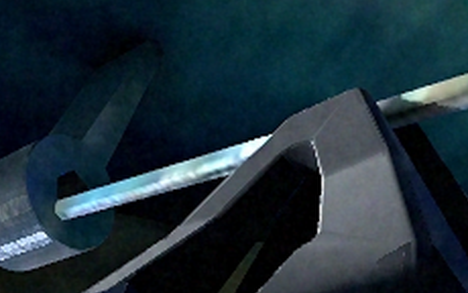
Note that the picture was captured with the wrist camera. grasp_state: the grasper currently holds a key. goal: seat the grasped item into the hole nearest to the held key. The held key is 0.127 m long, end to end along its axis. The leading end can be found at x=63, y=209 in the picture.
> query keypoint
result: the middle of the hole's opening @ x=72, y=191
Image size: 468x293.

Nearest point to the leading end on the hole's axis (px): x=75, y=189
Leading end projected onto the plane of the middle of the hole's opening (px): x=60, y=210
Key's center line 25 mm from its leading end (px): x=131, y=189
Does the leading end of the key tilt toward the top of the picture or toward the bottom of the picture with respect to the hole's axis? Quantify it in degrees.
3.1° up
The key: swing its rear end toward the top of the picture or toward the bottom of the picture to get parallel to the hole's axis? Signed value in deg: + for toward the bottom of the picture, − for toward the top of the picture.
-3.1
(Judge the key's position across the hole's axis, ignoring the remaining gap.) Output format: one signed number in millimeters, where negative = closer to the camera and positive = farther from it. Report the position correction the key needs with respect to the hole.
6.6
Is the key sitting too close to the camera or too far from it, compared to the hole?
Too close
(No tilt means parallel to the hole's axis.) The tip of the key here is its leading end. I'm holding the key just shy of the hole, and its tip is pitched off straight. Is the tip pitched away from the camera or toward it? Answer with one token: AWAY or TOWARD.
AWAY
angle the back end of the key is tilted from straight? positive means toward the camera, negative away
+7.1°
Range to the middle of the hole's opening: 21.2 cm
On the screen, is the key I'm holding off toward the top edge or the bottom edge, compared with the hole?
bottom
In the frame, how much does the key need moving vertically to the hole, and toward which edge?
3.4 mm, toward the top edge
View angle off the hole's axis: 46.5°
